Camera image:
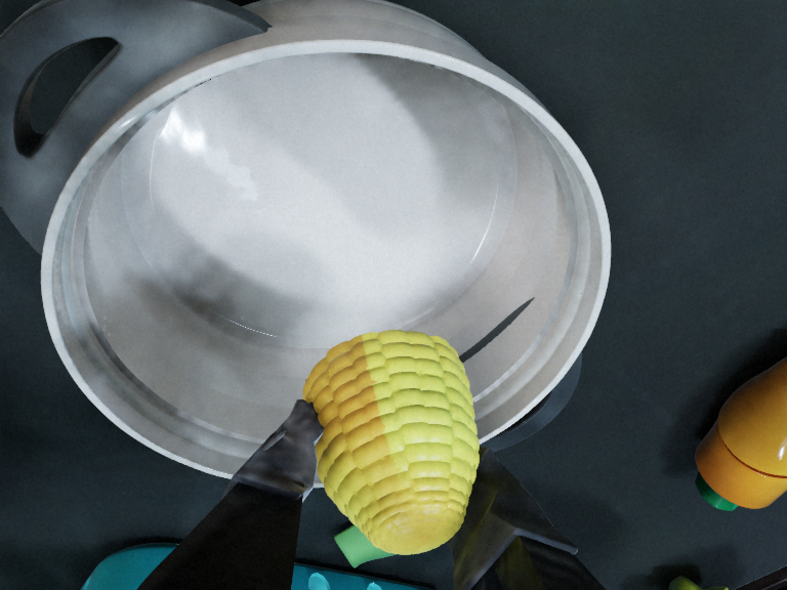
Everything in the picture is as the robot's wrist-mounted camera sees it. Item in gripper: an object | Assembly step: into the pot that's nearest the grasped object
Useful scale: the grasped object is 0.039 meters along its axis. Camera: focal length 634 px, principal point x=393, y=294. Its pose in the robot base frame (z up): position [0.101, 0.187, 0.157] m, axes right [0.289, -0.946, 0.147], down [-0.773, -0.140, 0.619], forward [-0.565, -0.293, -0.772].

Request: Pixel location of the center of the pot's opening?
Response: x=344, y=323
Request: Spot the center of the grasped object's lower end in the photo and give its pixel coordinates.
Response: x=382, y=380
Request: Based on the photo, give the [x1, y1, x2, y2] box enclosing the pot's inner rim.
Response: [52, 52, 602, 482]
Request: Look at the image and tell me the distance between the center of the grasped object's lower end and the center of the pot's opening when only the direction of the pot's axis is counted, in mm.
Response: 1.8
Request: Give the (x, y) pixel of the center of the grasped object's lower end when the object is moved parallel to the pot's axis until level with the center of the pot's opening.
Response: x=381, y=375
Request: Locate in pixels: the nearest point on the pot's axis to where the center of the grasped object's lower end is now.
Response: x=345, y=328
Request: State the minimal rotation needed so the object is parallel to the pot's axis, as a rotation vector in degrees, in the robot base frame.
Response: [-4, 4, 0]
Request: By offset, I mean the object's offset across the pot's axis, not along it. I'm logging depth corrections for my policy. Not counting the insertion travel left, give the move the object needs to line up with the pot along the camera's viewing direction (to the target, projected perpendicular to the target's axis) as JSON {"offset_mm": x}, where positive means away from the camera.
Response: {"offset_mm": -17.6}
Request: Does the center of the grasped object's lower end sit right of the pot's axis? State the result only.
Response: yes
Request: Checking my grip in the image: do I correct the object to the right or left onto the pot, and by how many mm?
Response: Left, 6.3 mm
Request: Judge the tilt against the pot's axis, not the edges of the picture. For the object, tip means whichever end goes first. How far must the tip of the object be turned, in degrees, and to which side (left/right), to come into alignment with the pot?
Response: 2 degrees, right
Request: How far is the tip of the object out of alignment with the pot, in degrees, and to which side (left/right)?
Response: 2 degrees, left
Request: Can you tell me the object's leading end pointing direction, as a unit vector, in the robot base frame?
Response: [0.07, 0.06, -1.00]
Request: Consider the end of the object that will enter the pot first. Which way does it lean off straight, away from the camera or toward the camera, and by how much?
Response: Toward the camera, 5°
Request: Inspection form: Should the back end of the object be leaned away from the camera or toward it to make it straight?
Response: The back end should be leaned 5° toward the camera.
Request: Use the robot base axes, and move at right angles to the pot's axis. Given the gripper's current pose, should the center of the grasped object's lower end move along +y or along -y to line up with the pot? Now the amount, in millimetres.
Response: 12.4 mm +y
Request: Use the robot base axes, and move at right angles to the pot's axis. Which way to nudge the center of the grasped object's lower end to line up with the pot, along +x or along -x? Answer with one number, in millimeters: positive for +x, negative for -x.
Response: 13.9
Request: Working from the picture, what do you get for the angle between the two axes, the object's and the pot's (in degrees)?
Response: 5
